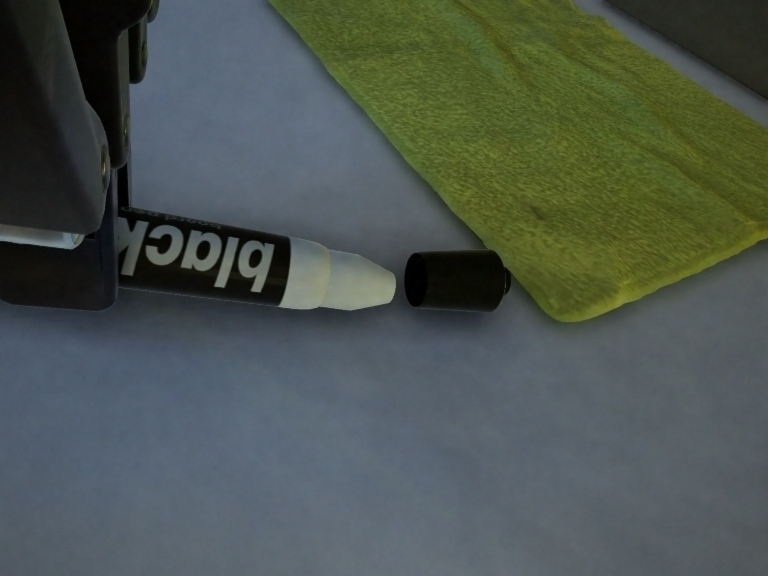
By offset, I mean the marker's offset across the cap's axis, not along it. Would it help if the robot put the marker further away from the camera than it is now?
Yes
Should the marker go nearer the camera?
No
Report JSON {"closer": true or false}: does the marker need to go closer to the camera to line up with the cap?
{"closer": false}
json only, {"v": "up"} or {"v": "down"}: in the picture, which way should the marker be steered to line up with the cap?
{"v": "up"}
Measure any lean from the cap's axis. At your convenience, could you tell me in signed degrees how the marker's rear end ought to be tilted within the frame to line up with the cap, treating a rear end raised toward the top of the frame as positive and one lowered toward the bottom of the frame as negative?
-8°
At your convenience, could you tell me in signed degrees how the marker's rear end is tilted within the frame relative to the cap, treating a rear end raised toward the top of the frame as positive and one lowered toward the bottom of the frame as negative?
+8°
